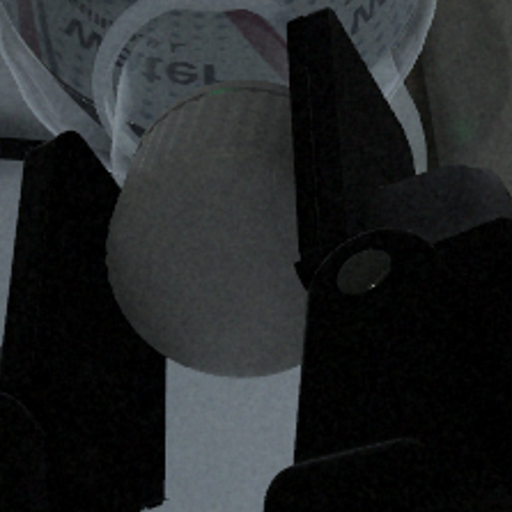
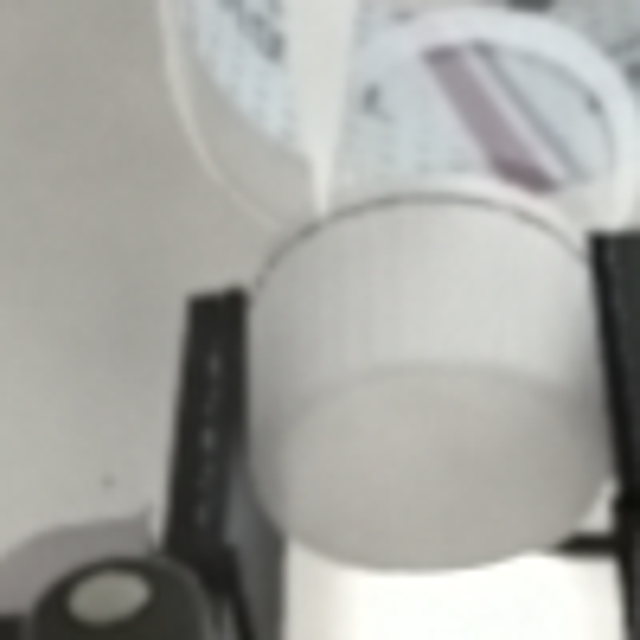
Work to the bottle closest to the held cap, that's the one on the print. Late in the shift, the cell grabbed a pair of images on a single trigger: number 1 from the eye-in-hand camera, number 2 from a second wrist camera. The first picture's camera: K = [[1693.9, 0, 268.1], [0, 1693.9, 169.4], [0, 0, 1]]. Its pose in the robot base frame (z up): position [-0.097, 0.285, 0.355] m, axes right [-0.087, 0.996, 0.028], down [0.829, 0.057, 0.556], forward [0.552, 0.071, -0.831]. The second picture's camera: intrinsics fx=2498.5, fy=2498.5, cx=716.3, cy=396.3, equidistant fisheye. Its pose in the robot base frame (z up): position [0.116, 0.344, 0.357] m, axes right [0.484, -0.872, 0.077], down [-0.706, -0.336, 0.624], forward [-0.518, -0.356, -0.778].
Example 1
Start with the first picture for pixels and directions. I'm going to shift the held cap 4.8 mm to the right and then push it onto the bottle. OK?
No. That move goes the wrong way. Tilt the held cap's tail end 7 deg to the right and 9 deg further from the camera, pivoting on its leading end. Move the held cap 4.8 mm to the left. Then push it straight on.
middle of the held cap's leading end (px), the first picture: (250,194)
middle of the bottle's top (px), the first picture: (207,164)
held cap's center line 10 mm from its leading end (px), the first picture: (241,234)
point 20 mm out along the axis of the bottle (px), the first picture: (207,270)
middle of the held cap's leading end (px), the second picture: (424,297)
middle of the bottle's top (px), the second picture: (480,272)
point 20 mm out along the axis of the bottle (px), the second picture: (481,429)
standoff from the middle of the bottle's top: 5.9 mm
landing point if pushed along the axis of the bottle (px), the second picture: (425,253)
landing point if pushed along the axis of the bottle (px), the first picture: (249,165)
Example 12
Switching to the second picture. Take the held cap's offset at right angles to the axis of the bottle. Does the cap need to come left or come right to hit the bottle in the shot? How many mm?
Right, 4.5 mm
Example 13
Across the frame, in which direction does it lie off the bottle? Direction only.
left
